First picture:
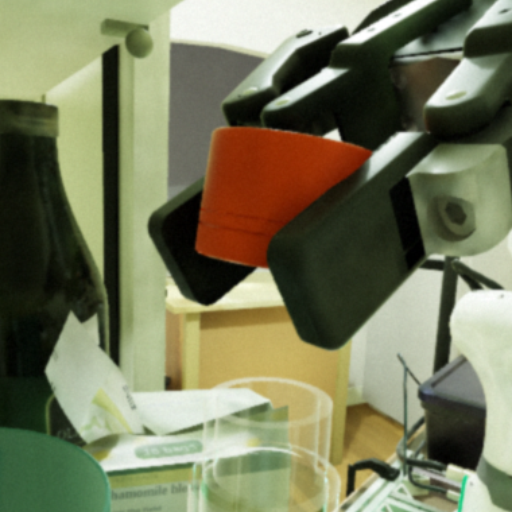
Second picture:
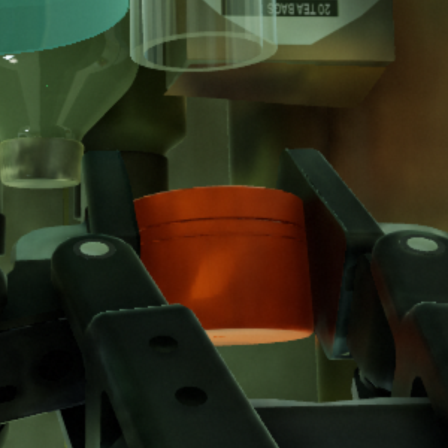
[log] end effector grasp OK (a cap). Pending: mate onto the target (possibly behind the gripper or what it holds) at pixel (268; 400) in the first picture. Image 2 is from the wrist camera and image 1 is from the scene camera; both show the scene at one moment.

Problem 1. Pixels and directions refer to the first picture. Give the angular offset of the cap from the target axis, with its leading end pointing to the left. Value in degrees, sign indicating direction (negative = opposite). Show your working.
Leading end at [277, 262]
20 mm back along its center line: [293, 157]
If it were straight, that would be at [282, 155]
The difference has a component of 11.2 px to the right
At about 5.39 px/mm, that's 11.2 / 5.39 = 2.1 mm
Its tail end leans asin(2.1 / 20) = 6° that way, so its leading end points to the left
So: +6
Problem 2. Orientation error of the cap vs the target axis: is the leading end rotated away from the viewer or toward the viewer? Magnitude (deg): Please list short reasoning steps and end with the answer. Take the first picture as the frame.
If it were straight, the cap would be seen about 81° from end-on
It's seen about 85° from end-on
Its tail end leans 85 - 81 = 4° away from the viewer, so its leading end points toward the viewer
So: 4° toward
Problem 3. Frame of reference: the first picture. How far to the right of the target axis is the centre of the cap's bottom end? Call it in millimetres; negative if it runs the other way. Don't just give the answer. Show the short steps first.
Leading end at [277, 262], target at [268, 400]
Gap along the axis ≈ 28.2 mm
Pushed straight on, it lands at [270, 400]
Its miss has a component of 1.9 px to the right
Scale that way ≈ 4.94 px/mm
Offset = 1.9 / 4.94 = 0.4 mm
So: +0.4
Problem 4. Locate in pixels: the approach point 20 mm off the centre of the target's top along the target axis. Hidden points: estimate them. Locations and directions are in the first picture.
[273, 304]
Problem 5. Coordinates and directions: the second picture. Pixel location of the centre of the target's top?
[202, 53]
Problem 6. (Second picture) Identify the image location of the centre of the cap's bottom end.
[208, 208]
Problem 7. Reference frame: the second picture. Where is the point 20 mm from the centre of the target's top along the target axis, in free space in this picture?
[205, 162]
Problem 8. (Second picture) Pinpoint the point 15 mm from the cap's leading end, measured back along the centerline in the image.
[214, 293]
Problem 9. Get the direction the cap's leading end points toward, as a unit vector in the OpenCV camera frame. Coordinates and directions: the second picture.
[-0.01, -0.96, 0.28]
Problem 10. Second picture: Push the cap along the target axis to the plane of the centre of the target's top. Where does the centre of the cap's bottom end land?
[204, 52]
